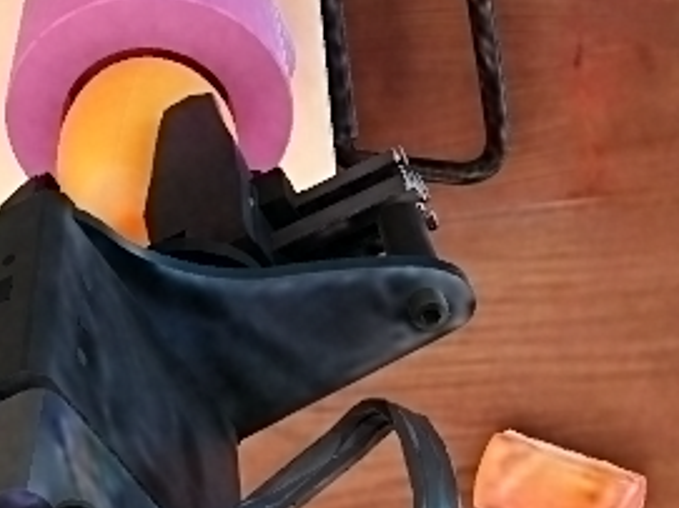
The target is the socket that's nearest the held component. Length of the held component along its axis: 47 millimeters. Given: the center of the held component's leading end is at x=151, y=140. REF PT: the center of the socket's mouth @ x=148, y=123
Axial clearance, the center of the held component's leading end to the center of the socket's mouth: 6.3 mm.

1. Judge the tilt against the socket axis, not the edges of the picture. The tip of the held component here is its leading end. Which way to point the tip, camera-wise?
Toward the camera.
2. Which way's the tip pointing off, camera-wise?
Away from the camera.
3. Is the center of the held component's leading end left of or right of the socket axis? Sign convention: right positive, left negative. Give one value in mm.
0.7
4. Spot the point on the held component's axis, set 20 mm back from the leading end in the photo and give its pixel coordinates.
x=138, y=169
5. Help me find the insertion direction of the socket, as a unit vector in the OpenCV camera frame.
[0.03, -0.61, 0.79]
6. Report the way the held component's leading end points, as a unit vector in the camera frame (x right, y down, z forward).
[0.17, -0.32, 0.93]
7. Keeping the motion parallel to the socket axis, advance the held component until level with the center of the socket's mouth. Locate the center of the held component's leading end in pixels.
x=151, y=123
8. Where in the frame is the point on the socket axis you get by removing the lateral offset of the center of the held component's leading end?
x=148, y=139
